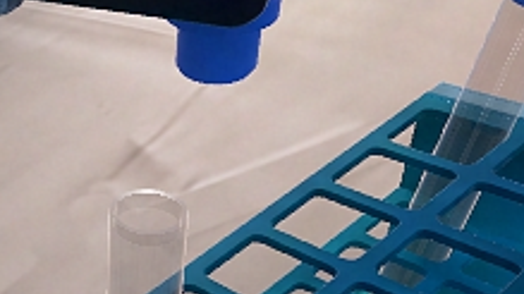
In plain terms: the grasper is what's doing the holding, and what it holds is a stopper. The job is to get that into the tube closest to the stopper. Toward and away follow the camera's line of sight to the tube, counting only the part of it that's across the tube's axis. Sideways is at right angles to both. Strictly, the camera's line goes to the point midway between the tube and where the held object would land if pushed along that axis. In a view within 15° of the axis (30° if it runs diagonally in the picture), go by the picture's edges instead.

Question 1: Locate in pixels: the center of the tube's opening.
(148, 211)
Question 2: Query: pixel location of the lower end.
(215, 68)
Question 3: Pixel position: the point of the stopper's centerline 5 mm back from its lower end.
(218, 35)
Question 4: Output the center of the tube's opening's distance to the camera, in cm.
14.7 cm
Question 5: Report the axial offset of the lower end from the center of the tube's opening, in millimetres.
26.8 mm
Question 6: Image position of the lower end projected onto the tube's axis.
(155, 60)
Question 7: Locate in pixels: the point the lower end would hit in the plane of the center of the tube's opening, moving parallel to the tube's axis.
(201, 224)
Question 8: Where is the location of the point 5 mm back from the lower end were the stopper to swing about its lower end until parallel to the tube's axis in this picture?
(218, 35)
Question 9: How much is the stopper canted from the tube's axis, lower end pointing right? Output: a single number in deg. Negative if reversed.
0
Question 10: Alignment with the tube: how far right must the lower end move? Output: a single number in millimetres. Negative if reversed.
-7.6
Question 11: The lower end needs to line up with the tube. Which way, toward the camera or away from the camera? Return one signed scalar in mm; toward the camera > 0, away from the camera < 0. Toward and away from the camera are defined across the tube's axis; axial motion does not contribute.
-2.2
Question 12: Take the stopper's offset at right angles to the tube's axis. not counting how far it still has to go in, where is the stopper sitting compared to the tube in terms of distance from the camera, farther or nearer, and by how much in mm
nearer, 2.2 mm
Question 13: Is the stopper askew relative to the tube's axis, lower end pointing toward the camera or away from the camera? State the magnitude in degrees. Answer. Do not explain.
0°
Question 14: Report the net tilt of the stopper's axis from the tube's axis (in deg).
1°
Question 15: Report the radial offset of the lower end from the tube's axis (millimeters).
7.9 mm
